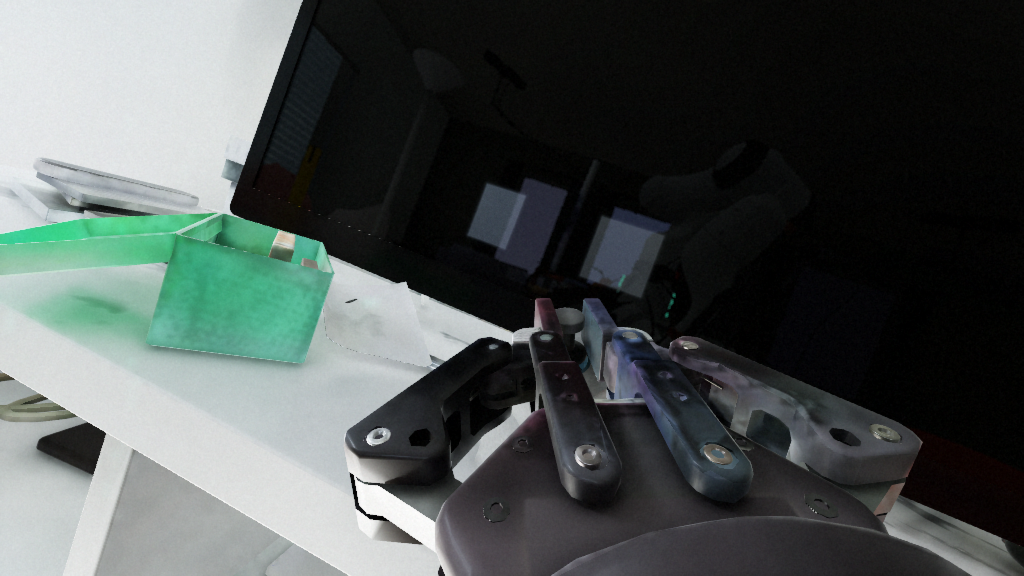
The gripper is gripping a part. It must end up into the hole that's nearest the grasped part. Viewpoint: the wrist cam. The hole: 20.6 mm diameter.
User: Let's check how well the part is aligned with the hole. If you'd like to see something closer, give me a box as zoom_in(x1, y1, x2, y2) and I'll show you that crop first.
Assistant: zoom_in(510, 290, 620, 400)
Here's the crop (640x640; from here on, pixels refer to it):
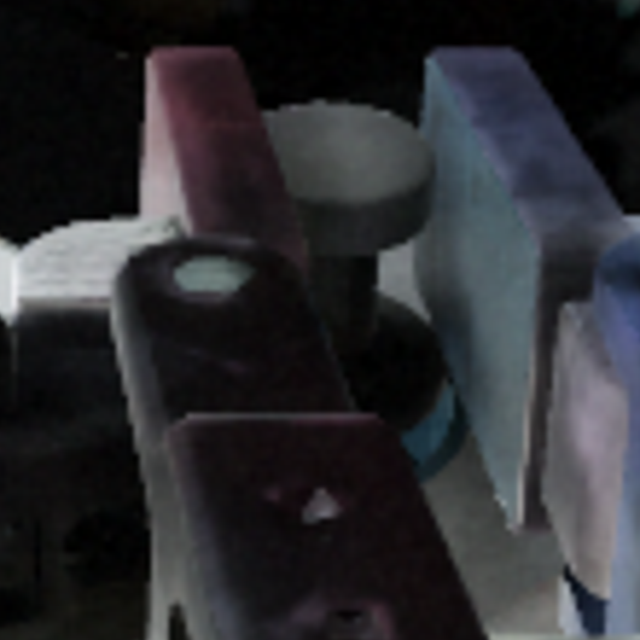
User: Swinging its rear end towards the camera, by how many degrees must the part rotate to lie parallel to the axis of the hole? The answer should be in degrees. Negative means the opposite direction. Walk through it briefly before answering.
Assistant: Leading end at (323, 377)
20 mm back along its center line: (332, 170)
If it were straight, that would be at (331, 193)
The difference has a component of 24.5 px further from the camera
At about 8.25 px/mm, that's 24.5 / 8.25 = 3.0 mm
Its rear end leans asin(3.0 / 20) = 9° that way, so its leading end points nearer to the camera
So: 9
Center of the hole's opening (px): (326, 393)
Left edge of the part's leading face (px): (203, 368)
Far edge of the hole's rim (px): (329, 307)
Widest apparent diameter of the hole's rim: 251 px
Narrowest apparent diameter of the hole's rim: 179 px
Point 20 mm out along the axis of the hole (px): (334, 211)
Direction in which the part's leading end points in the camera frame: [0.03, 0.90, 0.44]
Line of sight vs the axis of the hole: 44°
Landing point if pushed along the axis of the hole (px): (323, 390)
